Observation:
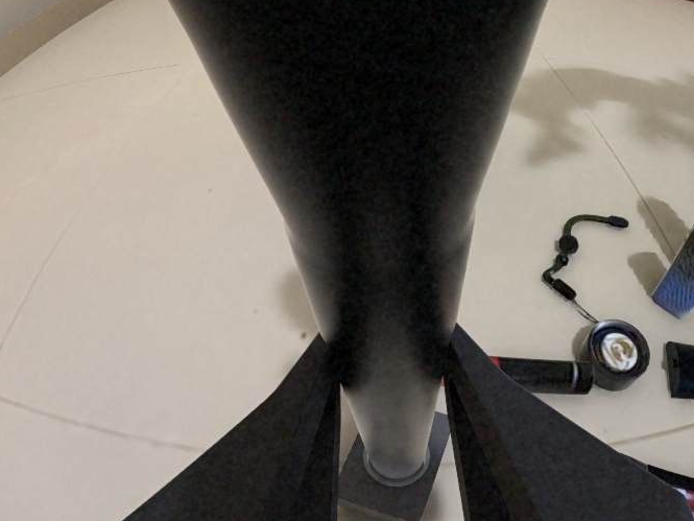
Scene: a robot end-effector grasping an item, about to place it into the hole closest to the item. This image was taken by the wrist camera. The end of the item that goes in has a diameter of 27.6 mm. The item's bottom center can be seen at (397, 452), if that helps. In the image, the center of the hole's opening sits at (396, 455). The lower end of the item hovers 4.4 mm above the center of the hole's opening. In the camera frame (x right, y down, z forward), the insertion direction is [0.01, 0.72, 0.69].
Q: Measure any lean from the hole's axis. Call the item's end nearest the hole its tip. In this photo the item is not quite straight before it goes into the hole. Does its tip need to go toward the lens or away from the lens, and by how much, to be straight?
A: Toward the lens, 4°

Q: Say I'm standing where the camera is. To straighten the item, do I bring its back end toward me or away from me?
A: Away

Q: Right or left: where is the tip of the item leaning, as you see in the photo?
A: right

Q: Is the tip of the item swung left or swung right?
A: It's swung right.

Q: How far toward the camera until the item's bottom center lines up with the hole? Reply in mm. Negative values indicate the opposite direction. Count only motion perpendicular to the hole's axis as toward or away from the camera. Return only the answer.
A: +0.3

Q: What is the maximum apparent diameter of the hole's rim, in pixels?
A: 59

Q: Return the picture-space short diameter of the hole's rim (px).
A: 54

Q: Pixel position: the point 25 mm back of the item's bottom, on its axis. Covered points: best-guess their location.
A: (396, 441)

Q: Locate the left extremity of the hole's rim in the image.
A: (366, 453)

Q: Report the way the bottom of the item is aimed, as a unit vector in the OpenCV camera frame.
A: [0.05, 0.67, 0.74]

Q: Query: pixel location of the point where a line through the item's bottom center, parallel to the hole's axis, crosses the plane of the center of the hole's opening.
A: (396, 454)

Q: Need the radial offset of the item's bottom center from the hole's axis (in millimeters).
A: 0.4
